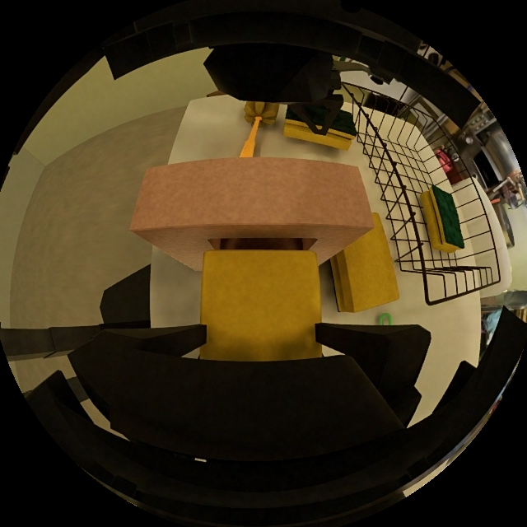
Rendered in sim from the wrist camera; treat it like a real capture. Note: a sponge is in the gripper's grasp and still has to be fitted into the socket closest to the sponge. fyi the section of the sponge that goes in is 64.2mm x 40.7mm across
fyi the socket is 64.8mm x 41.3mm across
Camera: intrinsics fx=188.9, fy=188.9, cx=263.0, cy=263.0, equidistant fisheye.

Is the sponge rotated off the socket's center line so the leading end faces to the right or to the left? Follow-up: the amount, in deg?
0.4° right
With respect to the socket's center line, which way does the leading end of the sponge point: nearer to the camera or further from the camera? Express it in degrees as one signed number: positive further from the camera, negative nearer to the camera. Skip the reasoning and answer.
4.4
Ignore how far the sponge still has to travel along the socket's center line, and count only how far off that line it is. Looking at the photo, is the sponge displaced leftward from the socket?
Yes
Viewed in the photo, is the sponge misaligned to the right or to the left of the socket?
Left
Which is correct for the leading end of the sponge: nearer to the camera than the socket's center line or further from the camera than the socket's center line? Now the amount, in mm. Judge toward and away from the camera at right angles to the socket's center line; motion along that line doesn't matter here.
Can't tell exactly from this view: somewhere between 5 mm nearer and 5 mm further. I'd look again from closer, or from another side.
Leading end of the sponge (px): (259, 259)
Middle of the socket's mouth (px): (262, 248)
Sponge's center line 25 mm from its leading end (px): (260, 298)
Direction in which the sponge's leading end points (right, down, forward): [-0.01, -0.96, 0.29]
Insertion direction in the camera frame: [-0.02, -0.98, 0.21]
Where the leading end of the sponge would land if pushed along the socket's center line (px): (259, 247)
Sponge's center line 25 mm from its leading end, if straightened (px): (260, 298)
